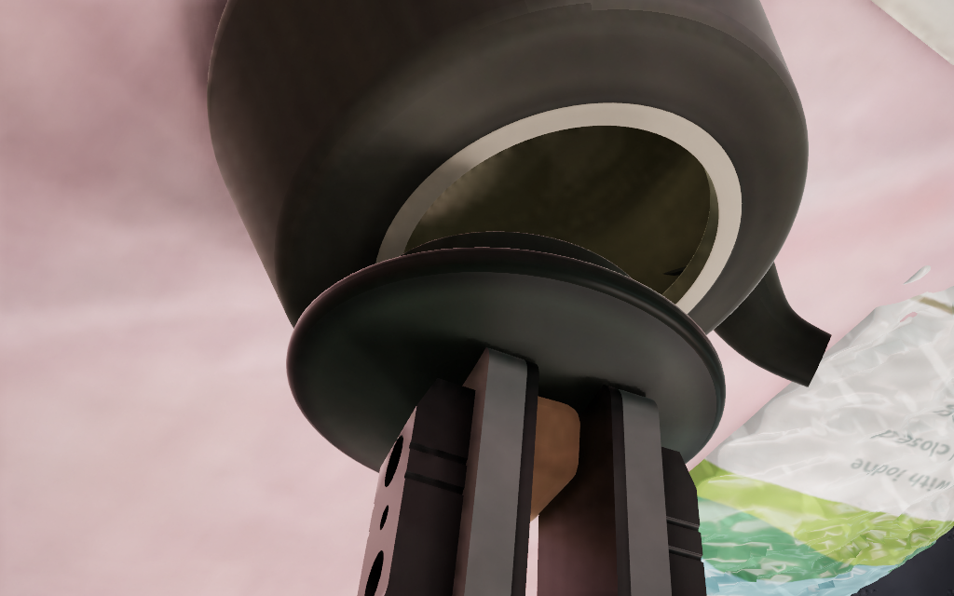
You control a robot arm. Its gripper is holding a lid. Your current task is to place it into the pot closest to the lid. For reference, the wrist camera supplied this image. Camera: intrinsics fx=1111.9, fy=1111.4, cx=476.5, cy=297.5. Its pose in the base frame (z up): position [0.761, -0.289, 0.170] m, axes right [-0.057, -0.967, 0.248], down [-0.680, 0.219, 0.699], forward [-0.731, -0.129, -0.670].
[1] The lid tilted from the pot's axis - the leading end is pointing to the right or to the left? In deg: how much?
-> 20.7° right
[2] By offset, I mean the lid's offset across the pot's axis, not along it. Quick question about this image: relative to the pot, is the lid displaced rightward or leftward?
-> It's displaced leftward.
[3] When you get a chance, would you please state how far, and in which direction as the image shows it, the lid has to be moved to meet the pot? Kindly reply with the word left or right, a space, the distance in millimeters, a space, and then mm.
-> right 10.7 mm
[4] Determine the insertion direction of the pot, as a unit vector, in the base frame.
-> [0.00, 0.00, -1.00]
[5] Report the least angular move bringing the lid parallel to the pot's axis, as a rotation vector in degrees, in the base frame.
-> [20, 5, 0]
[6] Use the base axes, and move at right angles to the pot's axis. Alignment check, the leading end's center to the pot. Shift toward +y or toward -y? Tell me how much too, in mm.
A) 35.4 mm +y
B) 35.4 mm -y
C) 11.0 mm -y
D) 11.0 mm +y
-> C
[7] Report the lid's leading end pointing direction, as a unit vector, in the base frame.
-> [0.08, -0.34, -0.94]
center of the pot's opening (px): (561, 262)
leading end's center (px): (509, 326)
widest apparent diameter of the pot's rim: 337 px
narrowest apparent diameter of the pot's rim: 226 px
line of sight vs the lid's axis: 53.6°
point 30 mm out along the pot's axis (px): (628, 414)
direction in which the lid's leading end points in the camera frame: [0.09, -0.79, 0.61]
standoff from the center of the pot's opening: 9.9 mm
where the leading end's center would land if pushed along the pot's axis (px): (491, 279)
